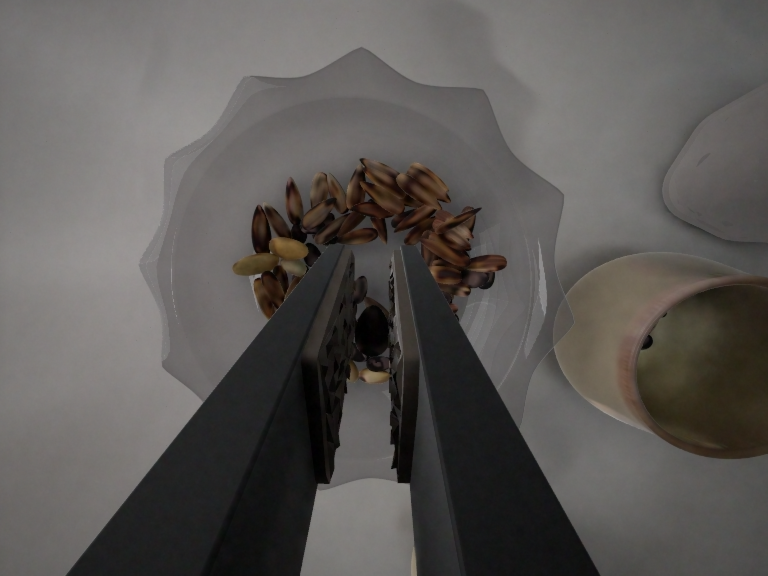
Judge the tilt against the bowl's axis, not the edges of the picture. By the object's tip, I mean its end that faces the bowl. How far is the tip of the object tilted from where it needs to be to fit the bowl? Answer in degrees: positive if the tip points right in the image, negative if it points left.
-11°

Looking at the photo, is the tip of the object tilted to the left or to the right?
To the left.

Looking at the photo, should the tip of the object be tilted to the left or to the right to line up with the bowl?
To the right.

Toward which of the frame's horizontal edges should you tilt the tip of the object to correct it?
Toward the top edge

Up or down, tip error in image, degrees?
Down 20°

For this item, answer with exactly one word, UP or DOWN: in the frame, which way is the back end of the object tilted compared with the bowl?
UP

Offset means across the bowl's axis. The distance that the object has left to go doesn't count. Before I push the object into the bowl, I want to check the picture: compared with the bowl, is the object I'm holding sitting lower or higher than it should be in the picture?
lower

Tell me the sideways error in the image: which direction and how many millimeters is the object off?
Right, 20.4 mm
